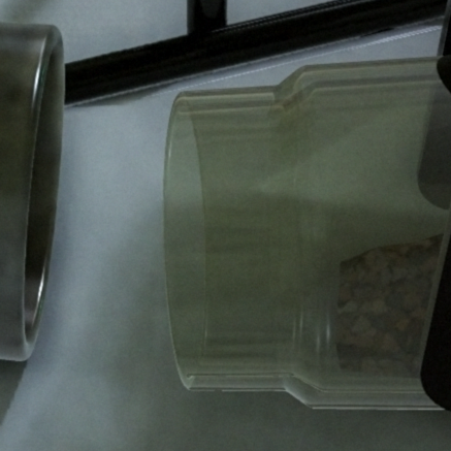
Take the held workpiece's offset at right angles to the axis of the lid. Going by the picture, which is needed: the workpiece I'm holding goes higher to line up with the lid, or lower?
higher
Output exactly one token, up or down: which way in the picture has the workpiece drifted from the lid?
down
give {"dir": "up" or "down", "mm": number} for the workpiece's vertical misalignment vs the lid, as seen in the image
{"dir": "down", "mm": 4.3}
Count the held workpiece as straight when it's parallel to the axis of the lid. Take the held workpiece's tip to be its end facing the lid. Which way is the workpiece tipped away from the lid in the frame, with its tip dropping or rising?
dropping
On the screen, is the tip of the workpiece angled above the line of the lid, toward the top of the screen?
No
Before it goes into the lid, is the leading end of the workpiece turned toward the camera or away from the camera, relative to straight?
away
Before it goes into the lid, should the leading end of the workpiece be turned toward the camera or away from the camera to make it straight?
toward
